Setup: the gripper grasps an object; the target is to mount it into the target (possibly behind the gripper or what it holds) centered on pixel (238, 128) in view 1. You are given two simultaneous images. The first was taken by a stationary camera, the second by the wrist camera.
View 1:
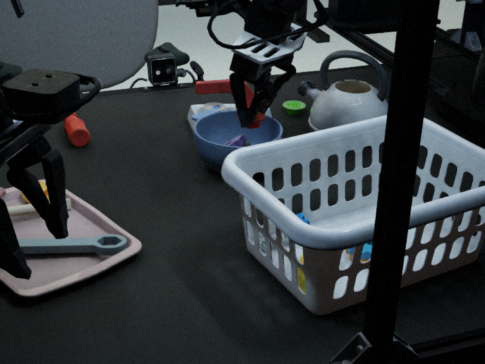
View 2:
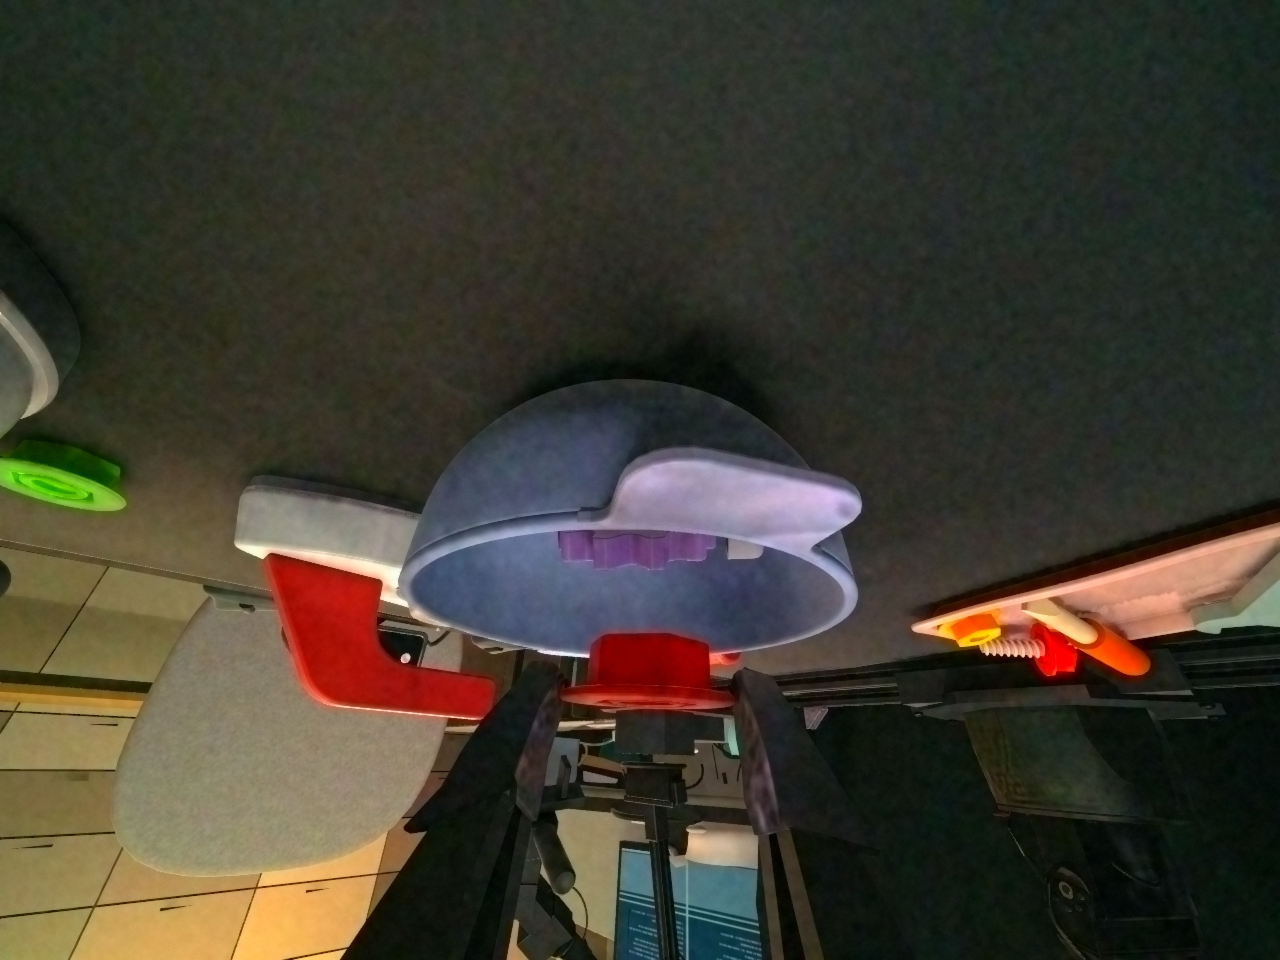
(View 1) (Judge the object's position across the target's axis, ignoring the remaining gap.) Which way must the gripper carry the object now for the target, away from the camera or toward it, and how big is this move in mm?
Away from the camera, 15.2 mm.
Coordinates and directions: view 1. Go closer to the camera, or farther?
Farther.
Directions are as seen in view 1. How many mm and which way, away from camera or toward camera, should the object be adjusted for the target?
15.2 mm away from the camera.
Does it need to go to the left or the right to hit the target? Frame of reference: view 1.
left
